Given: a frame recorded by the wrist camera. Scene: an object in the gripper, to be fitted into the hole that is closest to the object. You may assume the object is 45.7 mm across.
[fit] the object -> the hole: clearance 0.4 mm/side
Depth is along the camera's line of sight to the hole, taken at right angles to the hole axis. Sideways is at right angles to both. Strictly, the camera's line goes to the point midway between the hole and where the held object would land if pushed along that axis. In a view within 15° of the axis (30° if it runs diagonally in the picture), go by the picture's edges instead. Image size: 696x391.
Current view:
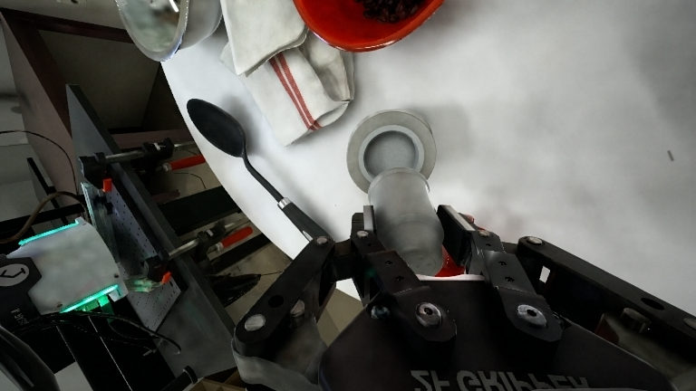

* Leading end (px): [398, 193]
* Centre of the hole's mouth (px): [391, 158]
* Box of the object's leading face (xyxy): [368, 166, 428, 216]
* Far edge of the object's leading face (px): [409, 214]
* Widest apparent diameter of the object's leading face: 61 px
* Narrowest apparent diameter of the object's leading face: 49 px
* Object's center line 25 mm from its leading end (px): [403, 213]
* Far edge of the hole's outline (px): [402, 181]
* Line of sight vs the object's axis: 34°
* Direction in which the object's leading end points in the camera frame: [0.04, -0.55, 0.83]

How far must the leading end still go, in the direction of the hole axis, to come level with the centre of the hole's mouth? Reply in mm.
Can't tell exactly from this far: probably 10 to 32 mm. A closer look would settle it.
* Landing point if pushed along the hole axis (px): [392, 180]

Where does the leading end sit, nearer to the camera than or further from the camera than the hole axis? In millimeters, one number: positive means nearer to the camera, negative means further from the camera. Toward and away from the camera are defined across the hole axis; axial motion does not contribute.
-18

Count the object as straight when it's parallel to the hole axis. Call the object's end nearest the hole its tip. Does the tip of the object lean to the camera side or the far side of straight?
It leans to the camera side, by 10°.

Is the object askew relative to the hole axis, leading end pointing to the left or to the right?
Right

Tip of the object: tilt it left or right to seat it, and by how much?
Left by 6°
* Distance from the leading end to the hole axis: 20 mm
